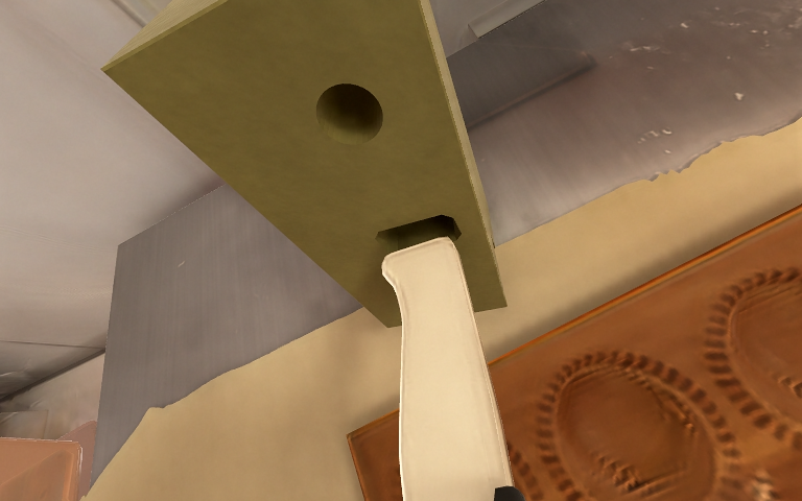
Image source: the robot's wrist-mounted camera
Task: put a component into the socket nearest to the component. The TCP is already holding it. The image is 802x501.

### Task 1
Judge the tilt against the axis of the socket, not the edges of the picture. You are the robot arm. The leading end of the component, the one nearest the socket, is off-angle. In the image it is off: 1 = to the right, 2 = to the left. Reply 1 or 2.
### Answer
2
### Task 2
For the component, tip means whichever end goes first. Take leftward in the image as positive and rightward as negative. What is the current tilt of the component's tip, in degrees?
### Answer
2.4°
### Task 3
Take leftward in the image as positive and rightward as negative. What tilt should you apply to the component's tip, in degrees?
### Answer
-2.4°
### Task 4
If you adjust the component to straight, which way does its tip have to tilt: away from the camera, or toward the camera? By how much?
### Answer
Toward the camera, 6.1 degrees
